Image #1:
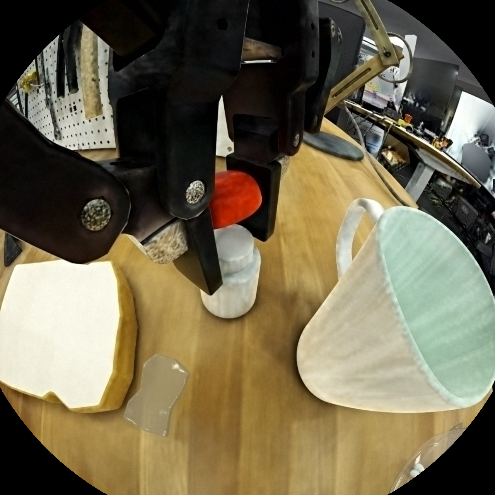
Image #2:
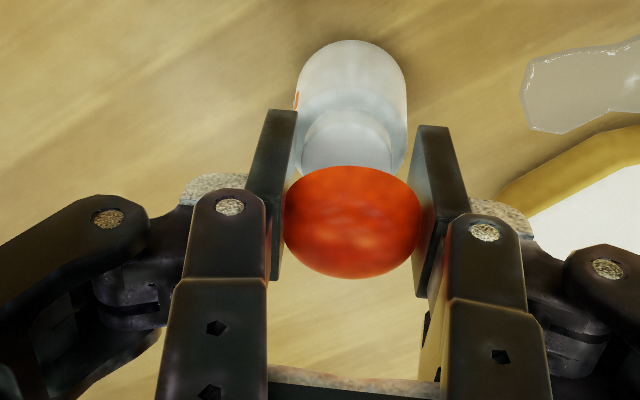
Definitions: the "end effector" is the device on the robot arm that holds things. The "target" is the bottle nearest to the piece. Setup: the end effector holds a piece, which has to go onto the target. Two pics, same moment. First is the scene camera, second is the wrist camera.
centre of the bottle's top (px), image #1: (228, 239)
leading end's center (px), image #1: (221, 207)
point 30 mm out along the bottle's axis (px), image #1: (230, 177)
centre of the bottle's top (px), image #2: (346, 165)
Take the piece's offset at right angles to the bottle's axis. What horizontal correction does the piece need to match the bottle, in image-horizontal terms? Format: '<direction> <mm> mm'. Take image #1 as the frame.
right 2.8 mm
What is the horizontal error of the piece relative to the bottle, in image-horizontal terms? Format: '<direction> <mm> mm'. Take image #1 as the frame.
left 2.8 mm
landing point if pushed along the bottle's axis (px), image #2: (352, 174)
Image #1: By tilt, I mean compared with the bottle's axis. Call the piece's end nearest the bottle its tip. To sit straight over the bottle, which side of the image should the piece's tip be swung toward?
Left
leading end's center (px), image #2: (351, 211)
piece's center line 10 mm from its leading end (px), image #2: (348, 249)
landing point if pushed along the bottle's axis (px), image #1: (222, 239)
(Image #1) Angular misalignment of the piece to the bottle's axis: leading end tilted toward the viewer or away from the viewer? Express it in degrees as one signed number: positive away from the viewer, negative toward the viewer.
-13
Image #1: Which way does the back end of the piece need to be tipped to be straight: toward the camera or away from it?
The back end needs to be tipped toward the camera.
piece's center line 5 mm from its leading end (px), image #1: (218, 195)
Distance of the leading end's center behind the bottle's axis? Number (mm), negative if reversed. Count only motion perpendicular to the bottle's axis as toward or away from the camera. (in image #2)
2.2
